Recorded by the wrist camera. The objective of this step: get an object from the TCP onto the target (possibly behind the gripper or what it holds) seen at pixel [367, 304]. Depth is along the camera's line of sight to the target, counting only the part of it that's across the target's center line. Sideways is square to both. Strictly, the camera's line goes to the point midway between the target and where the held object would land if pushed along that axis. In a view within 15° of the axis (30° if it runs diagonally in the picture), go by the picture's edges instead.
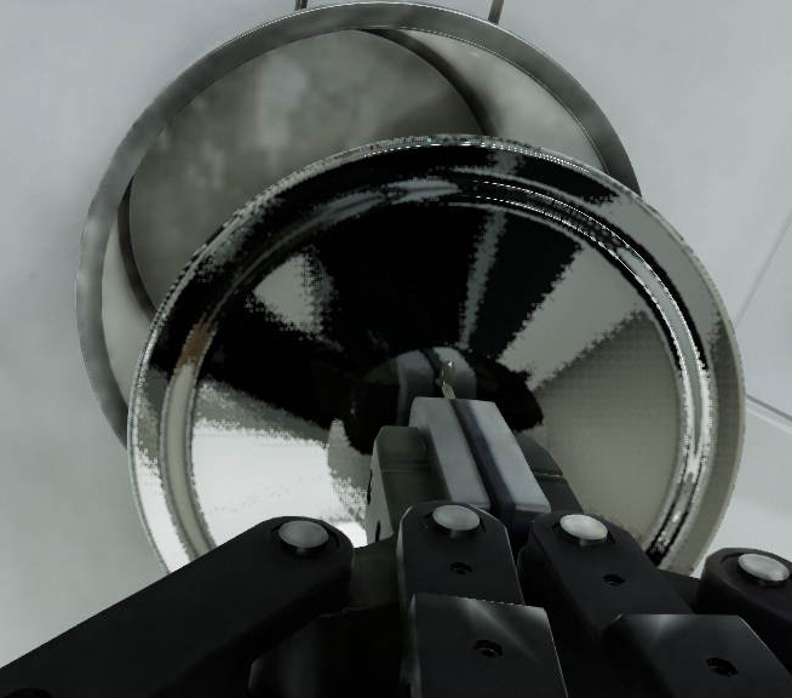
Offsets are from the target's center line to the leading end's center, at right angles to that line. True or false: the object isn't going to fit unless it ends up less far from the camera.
True

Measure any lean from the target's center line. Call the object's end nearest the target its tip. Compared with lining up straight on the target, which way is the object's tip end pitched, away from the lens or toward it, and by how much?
Away from the lens, 4°

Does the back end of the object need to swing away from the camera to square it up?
Yes

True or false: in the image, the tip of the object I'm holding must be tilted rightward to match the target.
False
